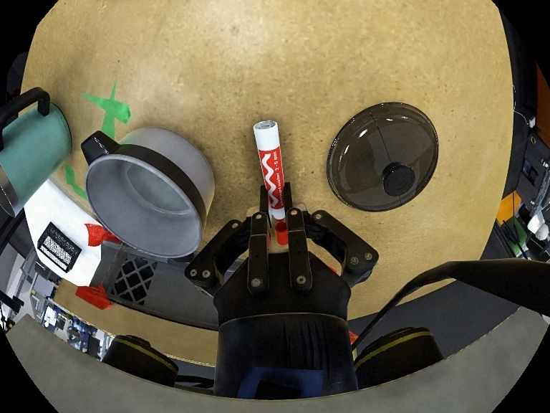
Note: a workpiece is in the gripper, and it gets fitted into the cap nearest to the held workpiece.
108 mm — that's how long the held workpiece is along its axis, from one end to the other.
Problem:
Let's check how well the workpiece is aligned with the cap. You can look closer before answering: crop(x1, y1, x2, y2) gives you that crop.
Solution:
crop(240, 170, 340, 270)
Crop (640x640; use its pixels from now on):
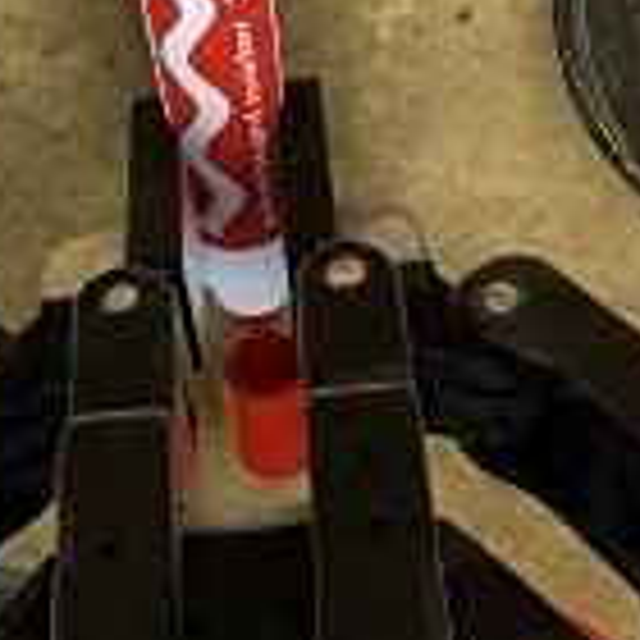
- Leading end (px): (260, 327)
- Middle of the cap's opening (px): (267, 363)
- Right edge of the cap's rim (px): (305, 357)
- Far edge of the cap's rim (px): (263, 336)
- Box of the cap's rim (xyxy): [230, 335, 305, 393]
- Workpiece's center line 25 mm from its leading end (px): (243, 221)
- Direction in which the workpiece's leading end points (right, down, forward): [0.13, 0.71, 0.70]
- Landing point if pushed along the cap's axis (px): (268, 375)
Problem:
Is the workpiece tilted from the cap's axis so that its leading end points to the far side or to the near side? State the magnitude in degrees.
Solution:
1° to the far side
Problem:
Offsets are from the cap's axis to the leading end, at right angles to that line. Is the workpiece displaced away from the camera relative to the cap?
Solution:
No
